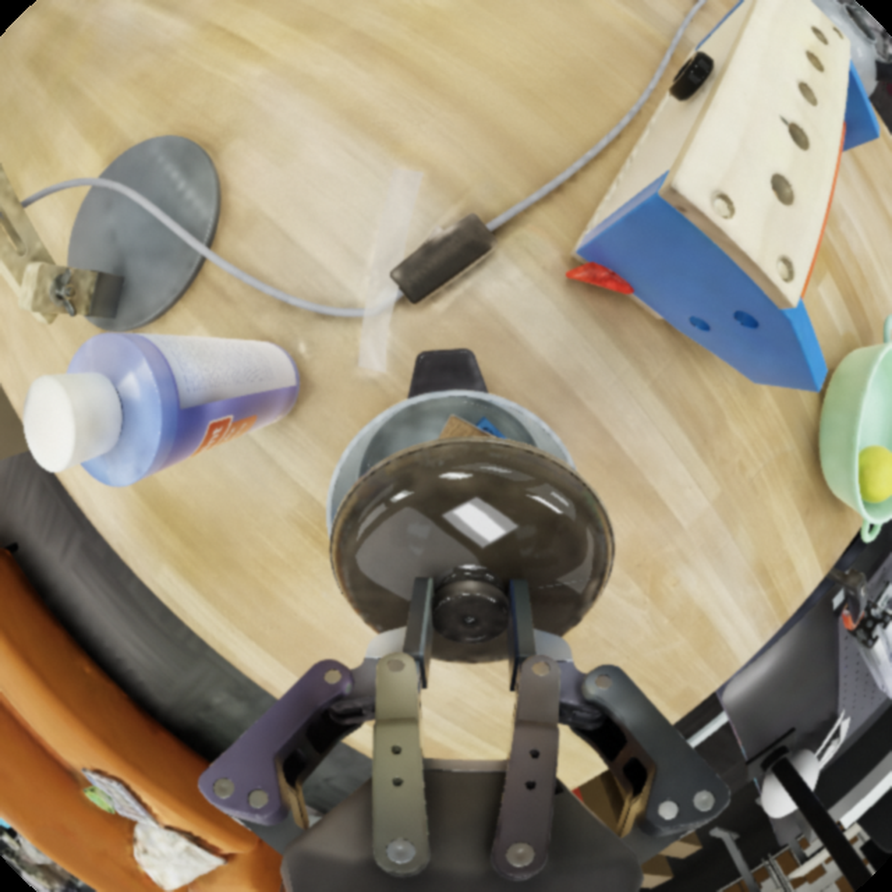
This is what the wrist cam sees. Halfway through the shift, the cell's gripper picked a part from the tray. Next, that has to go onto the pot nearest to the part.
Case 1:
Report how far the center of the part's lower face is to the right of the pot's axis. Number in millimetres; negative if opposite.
4.6

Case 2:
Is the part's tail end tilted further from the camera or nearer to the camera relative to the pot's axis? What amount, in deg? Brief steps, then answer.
If it were straight, the part would be seen about 29° from end-on
It's seen about 41° from end-on
Its tail end leans 41 - 29 = 12° further from the camera, so its leading end points nearer to the camera
Answer: 12° further

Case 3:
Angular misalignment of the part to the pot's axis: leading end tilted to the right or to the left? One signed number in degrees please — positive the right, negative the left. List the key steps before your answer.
Leading end at (472, 567)
30 mm back along its center line: (471, 618)
If it were straight, that would be at (478, 604)
The difference has a component of 8.7 px to the left
At about 2.67 px/mm, that's 8.7 / 2.67 = 3.3 mm
Its tail end leans asin(3.3 / 30) = 6° that way, so its leading end points to the right
Answer: 6

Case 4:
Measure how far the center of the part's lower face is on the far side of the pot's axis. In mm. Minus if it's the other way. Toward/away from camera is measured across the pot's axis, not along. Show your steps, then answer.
Leading end at (472, 567), pot at (456, 523)
Gap along the axis ≈ 20.5 mm
Pushed straight on, it lands at (469, 547)
Its miss has a component of 25.3 px further from the camera
Scale that way ≈ 1.91 px/mm
Offset = 25.3 / 1.91 = 13.2 mm
Answer: 13.2

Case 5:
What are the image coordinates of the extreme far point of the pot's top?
(471, 629)

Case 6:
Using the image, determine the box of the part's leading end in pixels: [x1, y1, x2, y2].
[332, 434, 613, 653]

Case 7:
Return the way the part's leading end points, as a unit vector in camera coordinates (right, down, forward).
[0.06, -0.41, 0.91]

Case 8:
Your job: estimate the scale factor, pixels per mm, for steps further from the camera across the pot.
2.0

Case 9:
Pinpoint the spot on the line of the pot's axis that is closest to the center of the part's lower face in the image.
(458, 541)
